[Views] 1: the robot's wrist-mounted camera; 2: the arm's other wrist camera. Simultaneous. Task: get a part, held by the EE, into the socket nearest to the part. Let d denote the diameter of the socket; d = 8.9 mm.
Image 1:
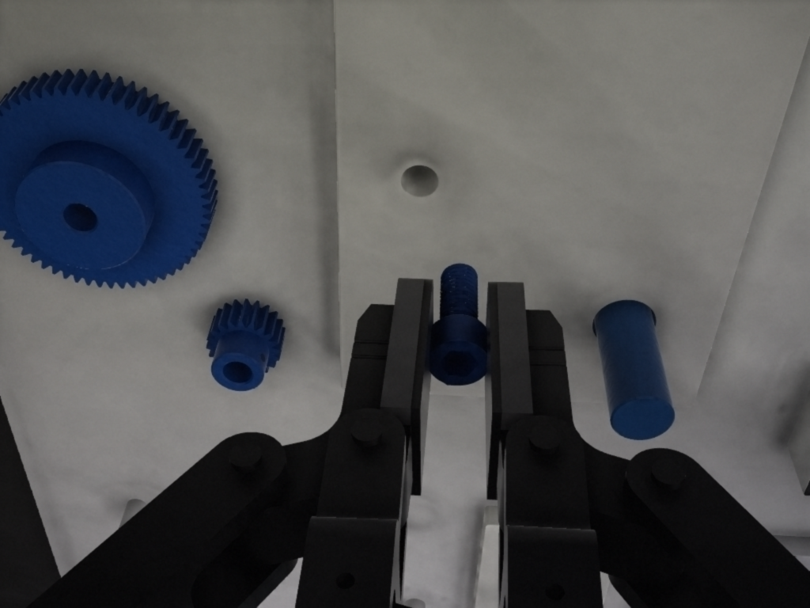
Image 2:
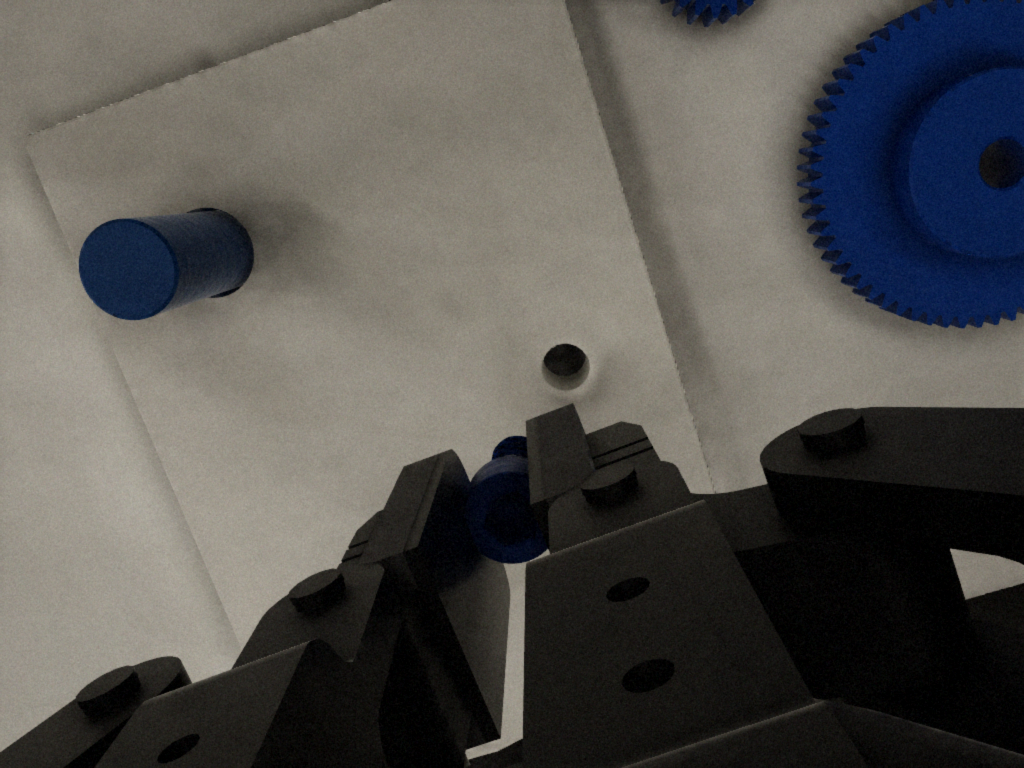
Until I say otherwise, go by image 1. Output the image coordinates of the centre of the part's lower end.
(459, 277)
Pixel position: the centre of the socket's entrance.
(419, 181)
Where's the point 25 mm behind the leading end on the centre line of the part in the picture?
(458, 358)
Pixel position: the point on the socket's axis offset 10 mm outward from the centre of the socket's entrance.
(418, 204)
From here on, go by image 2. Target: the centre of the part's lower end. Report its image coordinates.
(517, 458)
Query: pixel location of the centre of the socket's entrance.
(565, 367)
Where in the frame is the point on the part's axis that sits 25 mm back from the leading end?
(511, 515)
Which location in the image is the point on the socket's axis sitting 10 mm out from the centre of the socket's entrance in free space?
(566, 377)
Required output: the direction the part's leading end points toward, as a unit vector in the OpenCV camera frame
[0.04, -0.20, 0.98]
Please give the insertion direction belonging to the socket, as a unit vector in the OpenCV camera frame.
[0.03, -0.21, 0.98]
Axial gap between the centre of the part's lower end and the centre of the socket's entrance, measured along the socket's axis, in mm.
41.1 mm
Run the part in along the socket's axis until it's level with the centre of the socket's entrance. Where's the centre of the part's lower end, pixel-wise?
(523, 397)
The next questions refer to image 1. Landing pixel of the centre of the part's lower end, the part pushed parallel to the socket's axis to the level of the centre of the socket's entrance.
(459, 172)
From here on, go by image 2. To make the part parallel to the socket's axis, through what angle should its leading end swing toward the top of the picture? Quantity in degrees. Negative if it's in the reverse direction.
+1
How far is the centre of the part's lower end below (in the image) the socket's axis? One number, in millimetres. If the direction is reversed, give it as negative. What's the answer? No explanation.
+6.1
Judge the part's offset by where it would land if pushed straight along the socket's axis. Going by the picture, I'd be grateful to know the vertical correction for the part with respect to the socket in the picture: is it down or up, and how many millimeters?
Up, 6.1 mm
